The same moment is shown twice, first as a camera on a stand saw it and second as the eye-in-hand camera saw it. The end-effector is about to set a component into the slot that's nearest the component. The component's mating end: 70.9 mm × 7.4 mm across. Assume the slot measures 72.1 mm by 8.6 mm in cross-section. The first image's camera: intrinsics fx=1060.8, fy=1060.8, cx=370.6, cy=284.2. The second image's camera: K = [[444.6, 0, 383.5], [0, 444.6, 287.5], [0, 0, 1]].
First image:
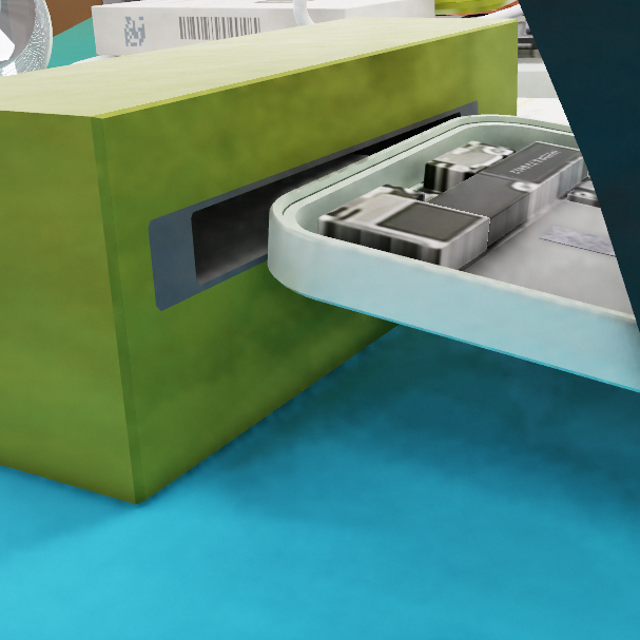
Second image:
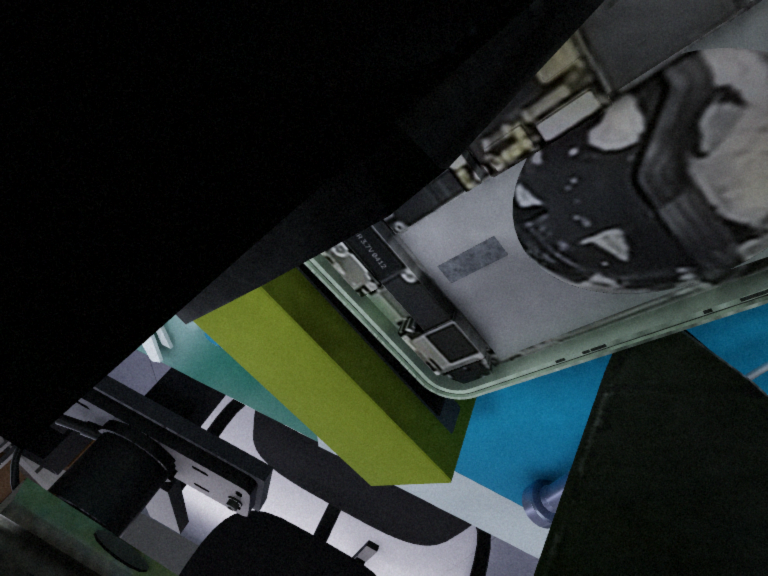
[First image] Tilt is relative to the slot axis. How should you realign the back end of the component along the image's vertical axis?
Tilt it up
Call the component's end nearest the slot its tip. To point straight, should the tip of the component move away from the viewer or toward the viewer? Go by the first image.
away
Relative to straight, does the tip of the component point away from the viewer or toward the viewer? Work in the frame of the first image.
toward
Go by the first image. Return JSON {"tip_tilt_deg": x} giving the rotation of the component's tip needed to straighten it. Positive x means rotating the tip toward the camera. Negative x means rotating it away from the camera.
{"tip_tilt_deg": -2}
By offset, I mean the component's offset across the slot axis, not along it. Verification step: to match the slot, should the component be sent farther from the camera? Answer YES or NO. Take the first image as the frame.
NO
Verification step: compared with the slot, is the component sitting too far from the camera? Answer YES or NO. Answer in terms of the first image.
YES
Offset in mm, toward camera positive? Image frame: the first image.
-2 mm
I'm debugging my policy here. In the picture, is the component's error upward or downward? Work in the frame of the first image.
Upward
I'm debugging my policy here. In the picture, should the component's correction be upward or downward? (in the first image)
Downward
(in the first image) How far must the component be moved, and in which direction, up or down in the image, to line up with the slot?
1 mm down
